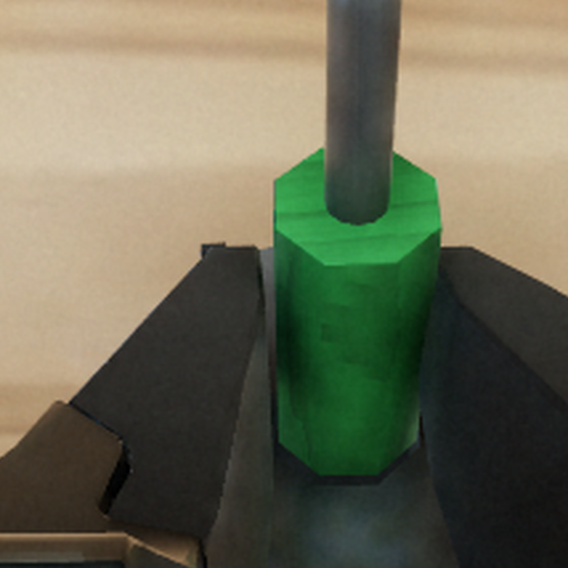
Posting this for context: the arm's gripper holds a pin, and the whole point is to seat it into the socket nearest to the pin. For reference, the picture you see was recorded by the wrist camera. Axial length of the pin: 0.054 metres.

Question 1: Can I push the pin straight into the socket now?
Yes. It's lined up and straight, so push it straight in.
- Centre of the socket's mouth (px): (343, 421)
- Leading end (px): (347, 419)
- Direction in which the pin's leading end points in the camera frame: [0.01, 0.82, 0.57]
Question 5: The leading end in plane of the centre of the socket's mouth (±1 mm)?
Yes
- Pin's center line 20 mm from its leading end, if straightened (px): (354, 294)
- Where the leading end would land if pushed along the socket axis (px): (346, 423)
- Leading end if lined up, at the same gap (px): (343, 417)
